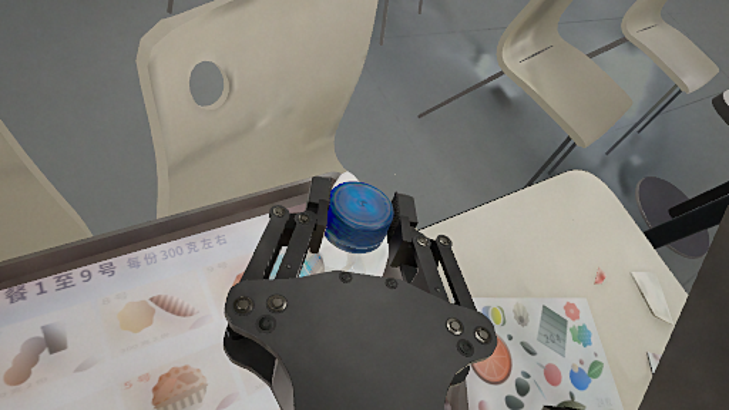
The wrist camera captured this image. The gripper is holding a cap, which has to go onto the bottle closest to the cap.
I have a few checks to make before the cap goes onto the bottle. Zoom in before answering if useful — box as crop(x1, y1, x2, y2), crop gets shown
crop(270, 170, 420, 320)
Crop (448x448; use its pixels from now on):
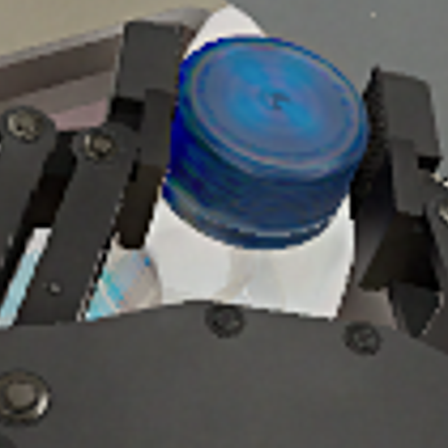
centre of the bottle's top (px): [193, 234]
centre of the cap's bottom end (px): [245, 174]
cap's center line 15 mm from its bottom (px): [271, 109]
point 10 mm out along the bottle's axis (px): [210, 213]
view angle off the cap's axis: 45 degrees
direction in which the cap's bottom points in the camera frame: [-0.28, 0.69, 0.67]
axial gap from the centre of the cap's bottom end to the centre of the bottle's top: 27 mm
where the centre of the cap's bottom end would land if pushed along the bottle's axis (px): [196, 235]
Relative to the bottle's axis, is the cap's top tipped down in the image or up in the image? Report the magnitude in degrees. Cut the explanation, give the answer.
up, 17 degrees
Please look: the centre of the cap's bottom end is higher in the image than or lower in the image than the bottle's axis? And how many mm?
0 mm
